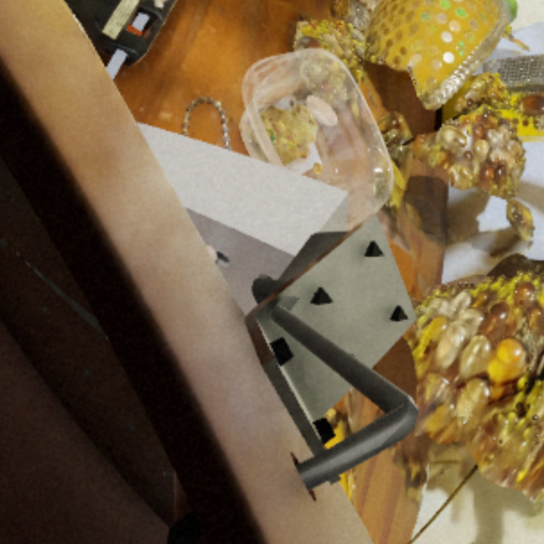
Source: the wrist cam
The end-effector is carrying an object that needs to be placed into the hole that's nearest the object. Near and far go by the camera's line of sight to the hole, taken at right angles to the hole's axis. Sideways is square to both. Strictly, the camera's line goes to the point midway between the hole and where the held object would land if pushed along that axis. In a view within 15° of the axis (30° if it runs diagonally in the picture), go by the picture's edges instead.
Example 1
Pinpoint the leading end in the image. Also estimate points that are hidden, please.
(211, 251)
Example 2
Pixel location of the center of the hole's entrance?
(222, 259)
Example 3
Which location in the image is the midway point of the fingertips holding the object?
(174, 279)
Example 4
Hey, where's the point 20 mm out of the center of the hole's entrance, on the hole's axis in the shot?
(192, 292)
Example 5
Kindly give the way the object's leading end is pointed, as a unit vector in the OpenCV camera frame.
[0.71, -0.53, 0.46]
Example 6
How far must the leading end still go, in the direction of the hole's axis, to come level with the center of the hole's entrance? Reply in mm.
1.3 mm
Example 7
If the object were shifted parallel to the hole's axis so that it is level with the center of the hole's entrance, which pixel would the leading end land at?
(213, 249)
